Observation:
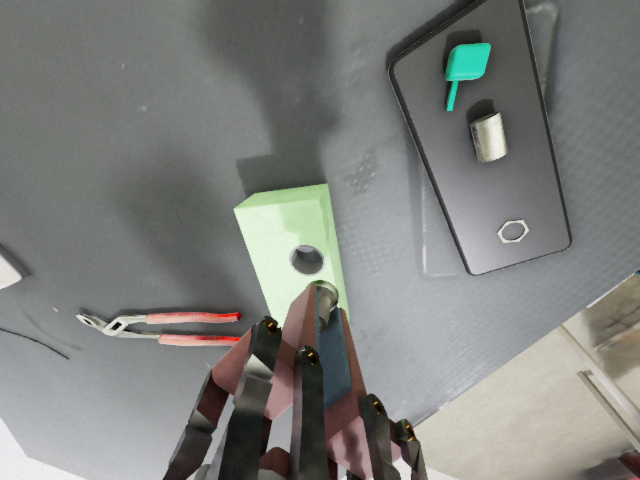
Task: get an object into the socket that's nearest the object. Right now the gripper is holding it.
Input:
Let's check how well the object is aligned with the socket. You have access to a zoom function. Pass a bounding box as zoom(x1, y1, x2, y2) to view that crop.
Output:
zoom(250, 200, 390, 340)
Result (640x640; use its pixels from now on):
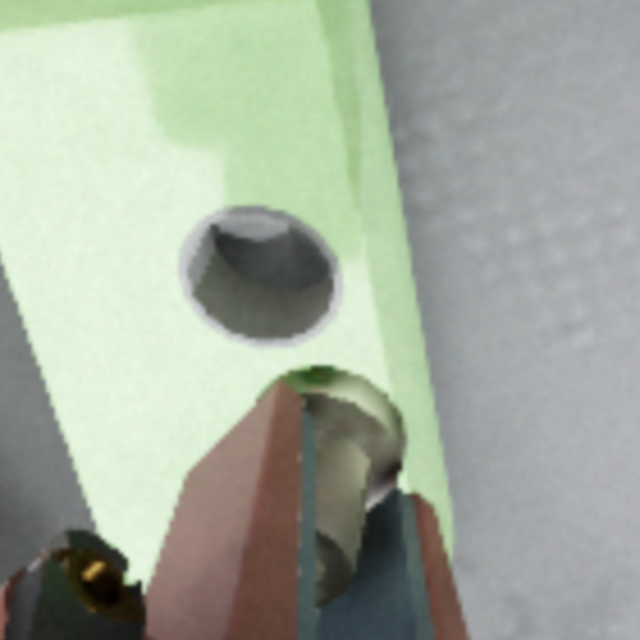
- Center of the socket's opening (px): x=259, y=279
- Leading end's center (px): x=329, y=429
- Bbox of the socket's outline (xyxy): [187, 214, 333, 340]
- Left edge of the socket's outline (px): x=187, y=256
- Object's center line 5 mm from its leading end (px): x=323, y=451
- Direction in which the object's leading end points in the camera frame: [0.19, -0.46, 0.87]
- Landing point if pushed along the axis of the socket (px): x=355, y=320
